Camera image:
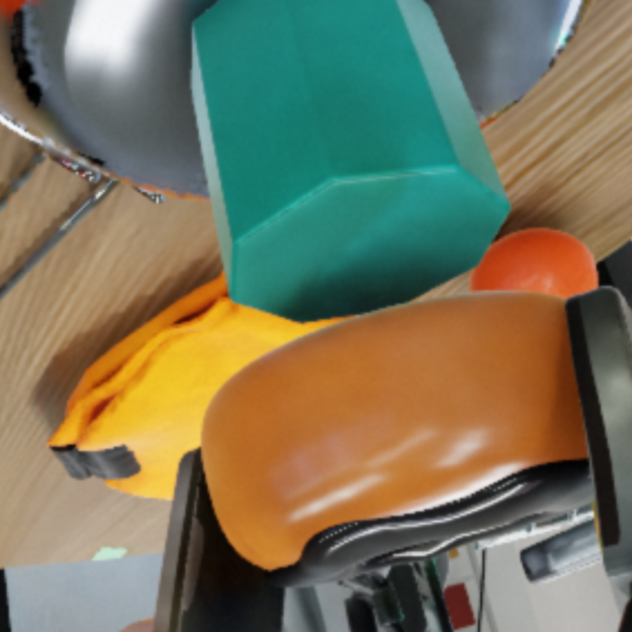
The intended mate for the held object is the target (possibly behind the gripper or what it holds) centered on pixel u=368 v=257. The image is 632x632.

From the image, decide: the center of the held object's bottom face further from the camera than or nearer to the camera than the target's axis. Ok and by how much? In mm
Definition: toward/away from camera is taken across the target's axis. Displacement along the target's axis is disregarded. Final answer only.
further, 14.8 mm

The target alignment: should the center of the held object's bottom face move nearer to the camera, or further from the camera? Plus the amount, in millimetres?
nearer, 14.8 mm

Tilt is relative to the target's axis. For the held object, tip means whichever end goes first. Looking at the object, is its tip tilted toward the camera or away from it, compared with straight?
toward

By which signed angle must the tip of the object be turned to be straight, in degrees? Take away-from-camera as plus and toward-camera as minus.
+5°

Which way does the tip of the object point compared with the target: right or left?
Right

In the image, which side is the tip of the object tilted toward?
Right

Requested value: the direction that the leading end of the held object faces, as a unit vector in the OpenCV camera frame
[-0.24, -0.94, 0.25]

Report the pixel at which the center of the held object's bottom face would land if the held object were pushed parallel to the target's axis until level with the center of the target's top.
[376, 301]

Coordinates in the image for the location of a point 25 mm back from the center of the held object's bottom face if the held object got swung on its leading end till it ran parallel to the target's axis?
[440, 523]

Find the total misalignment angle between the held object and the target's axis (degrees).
5 deg
